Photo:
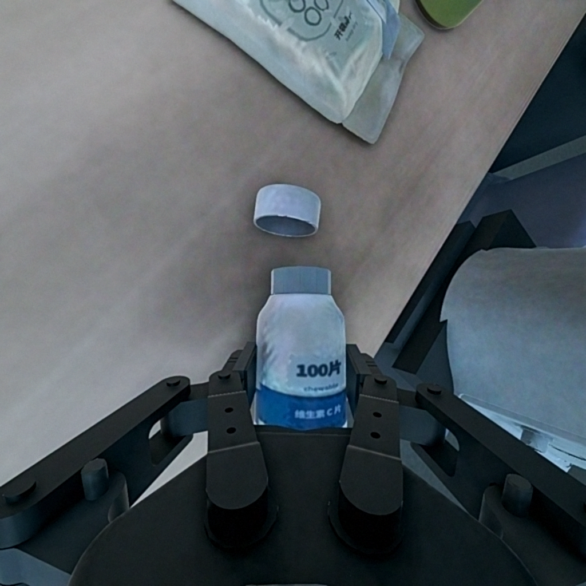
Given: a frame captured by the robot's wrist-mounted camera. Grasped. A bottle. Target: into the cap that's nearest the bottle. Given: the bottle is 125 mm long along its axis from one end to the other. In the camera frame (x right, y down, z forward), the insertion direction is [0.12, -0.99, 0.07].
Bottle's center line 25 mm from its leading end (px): (300, 315)
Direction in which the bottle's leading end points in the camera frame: [0.01, -1.00, 0.09]
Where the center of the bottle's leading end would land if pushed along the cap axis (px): (306, 228)

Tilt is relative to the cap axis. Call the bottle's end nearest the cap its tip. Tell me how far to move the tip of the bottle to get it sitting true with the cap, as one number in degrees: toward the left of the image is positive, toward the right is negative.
-7°

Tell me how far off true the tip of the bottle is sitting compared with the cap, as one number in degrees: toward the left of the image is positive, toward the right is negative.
7°
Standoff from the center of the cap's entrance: 25.3 mm

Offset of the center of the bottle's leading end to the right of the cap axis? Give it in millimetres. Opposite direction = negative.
12.0
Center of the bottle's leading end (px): (300, 271)
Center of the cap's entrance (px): (285, 226)

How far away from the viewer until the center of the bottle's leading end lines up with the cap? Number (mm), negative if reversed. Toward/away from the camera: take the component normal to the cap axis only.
2.6
